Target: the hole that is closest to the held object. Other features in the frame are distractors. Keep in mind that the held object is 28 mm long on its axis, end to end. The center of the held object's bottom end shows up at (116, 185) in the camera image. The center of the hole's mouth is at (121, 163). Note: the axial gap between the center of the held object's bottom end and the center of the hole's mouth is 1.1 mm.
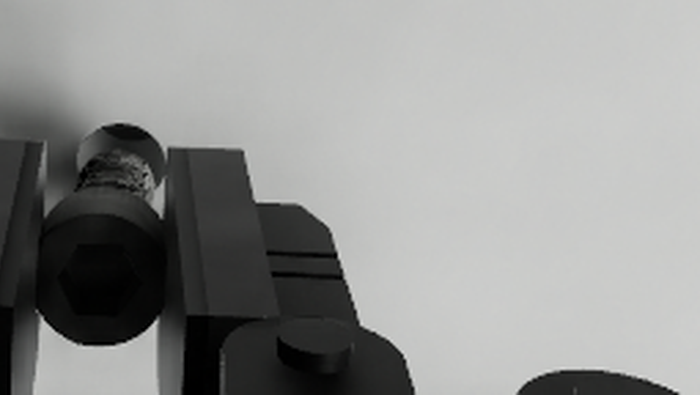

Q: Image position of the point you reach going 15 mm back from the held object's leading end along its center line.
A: (107, 233)

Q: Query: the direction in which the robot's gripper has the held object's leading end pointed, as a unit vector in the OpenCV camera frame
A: [0.06, -0.13, 0.99]

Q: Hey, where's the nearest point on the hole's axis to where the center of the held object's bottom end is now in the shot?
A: (120, 169)

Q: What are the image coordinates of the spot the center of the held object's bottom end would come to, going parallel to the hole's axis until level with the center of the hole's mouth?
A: (117, 180)

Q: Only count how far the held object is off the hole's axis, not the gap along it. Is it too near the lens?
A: No

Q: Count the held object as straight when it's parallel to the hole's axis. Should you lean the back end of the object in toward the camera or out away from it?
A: away

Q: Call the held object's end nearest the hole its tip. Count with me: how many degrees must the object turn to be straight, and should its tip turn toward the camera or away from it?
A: 12 degrees, toward the camera.

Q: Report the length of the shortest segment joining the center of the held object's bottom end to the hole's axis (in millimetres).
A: 2.0
